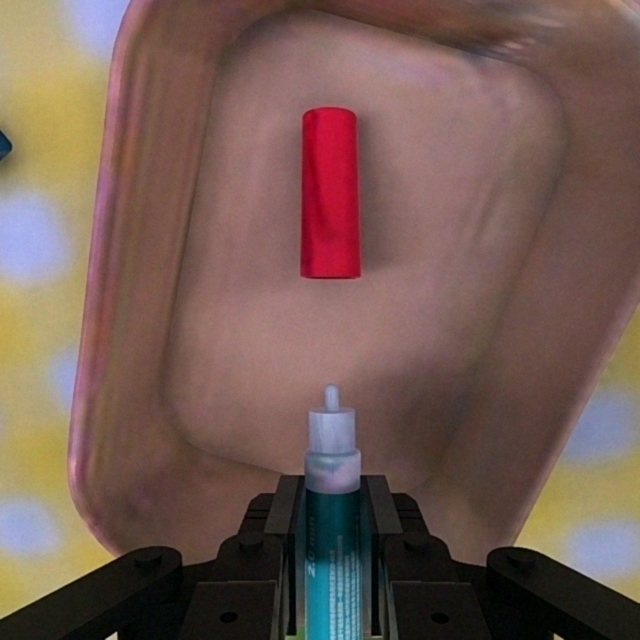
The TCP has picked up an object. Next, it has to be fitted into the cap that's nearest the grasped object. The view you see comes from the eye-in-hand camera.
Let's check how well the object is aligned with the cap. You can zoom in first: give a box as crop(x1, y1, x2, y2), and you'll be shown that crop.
crop(210, 260, 530, 580)
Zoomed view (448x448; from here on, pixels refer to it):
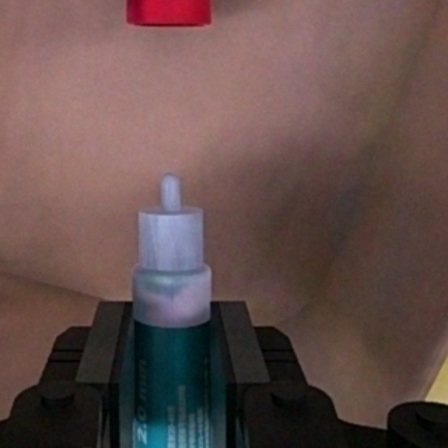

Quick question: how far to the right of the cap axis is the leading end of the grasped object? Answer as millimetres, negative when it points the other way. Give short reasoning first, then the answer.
Leading end at (170, 172), cap at (169, 24)
Gap along the axis ≈ 28.2 mm
Pushed straight in, it lands at (169, 25)
Its miss has a component of 0.7 px right
Scale that way ≈ 5.26 px/mm
Offset = 0.7 / 5.26 = 0.1 mm
=> +0.1

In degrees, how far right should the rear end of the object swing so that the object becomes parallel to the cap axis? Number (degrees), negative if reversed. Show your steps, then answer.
Leading end at (170, 172)
30 mm back along its center line: (171, 328)
If it were straight, that would be at (170, 326)
The difference has a component of 1.1 px right
At about 5.19 px/mm, that's 1.1 / 5.19 = 0.2 mm
Its rear end leans asin(0.2 / 30) = 0° that way
=> 0

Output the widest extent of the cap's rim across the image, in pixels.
72

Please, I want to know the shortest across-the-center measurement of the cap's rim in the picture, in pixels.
4

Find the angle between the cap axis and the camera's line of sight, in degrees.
87

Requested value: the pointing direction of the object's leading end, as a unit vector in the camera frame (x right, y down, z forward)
[-0.01, -1.00, 0.01]
